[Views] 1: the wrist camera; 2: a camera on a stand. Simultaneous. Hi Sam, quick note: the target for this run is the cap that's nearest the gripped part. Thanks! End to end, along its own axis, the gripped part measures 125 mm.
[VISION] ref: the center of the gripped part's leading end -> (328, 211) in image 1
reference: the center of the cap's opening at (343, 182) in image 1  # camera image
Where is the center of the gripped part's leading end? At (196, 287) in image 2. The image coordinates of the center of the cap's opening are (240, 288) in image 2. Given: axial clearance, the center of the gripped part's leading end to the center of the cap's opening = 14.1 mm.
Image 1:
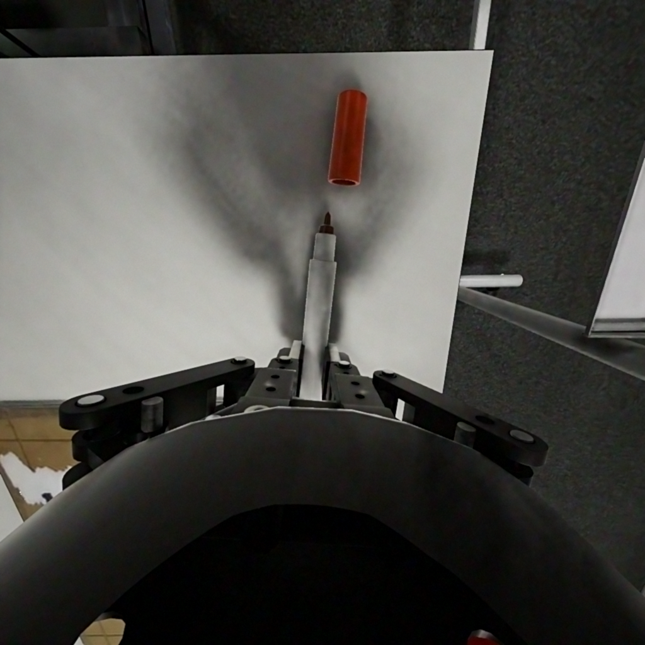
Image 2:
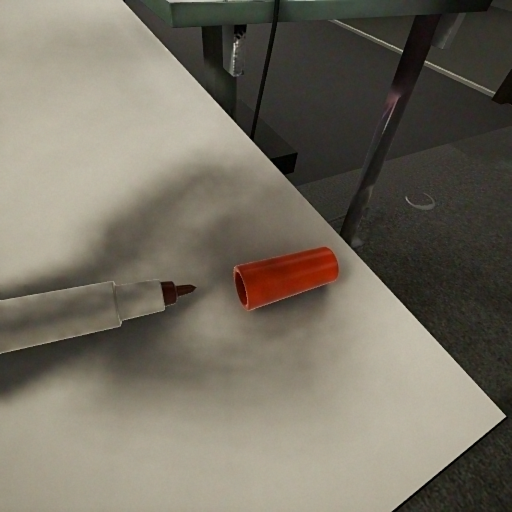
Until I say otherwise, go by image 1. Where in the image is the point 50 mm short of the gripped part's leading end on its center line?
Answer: (319, 302)
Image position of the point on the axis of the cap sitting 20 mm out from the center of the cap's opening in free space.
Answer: (339, 223)
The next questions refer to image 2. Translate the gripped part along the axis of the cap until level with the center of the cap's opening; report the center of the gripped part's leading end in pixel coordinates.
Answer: (234, 277)
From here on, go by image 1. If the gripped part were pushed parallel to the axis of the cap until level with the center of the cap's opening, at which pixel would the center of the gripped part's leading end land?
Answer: (331, 182)
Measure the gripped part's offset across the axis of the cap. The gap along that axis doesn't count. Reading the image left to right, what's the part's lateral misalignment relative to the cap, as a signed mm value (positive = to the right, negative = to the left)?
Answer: -6.5 mm
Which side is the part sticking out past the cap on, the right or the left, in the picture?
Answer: left
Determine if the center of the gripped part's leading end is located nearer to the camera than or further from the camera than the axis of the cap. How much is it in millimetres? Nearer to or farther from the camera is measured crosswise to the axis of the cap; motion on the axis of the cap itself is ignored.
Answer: further, 1.5 mm
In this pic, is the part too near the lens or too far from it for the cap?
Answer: Too far
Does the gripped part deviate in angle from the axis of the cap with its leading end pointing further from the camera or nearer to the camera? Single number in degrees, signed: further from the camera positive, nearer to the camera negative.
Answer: +5
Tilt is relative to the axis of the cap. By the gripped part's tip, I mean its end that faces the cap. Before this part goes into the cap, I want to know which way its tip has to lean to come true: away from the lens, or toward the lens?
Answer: Toward the lens
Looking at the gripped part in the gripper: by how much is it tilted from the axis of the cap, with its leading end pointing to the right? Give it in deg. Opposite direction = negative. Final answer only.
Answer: +1
